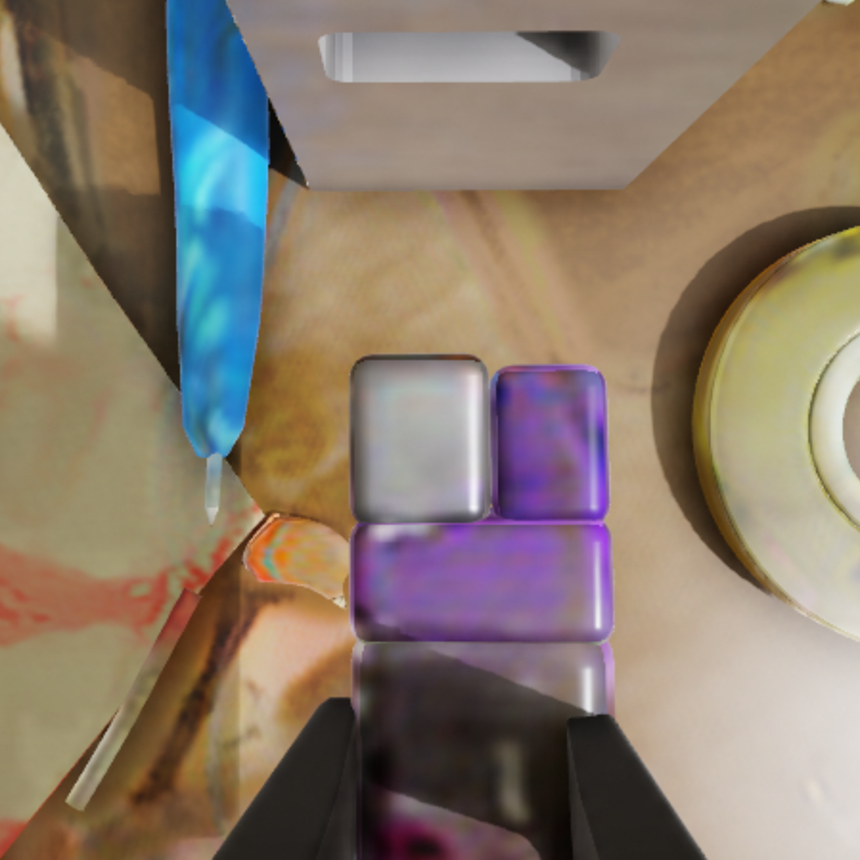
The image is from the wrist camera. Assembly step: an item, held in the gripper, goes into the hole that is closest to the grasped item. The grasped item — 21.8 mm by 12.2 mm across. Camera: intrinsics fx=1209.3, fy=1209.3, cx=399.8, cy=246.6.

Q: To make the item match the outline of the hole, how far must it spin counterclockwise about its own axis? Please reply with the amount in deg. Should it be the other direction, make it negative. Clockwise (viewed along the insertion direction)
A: -3
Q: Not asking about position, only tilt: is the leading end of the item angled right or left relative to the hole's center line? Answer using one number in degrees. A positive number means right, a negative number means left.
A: 0
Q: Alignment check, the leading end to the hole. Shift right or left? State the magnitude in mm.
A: 0 mm
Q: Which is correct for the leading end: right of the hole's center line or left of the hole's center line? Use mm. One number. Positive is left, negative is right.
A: 0
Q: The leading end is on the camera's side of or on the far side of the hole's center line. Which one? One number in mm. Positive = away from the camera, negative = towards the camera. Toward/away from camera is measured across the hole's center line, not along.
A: 3
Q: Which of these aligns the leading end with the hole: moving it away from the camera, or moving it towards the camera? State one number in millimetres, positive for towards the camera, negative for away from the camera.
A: 3
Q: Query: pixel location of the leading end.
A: (473, 354)
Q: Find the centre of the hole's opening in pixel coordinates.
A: (466, 58)
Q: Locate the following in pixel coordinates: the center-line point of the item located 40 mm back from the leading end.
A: (480, 834)
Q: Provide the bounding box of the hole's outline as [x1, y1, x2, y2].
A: [316, 30, 626, 82]
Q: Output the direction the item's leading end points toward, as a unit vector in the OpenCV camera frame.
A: [-0.01, -0.99, 0.13]
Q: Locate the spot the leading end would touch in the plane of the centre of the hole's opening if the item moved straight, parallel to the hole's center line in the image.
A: (469, 68)
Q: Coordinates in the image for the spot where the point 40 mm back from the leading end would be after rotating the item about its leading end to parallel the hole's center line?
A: (479, 833)
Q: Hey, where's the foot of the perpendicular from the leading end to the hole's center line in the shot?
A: (469, 353)
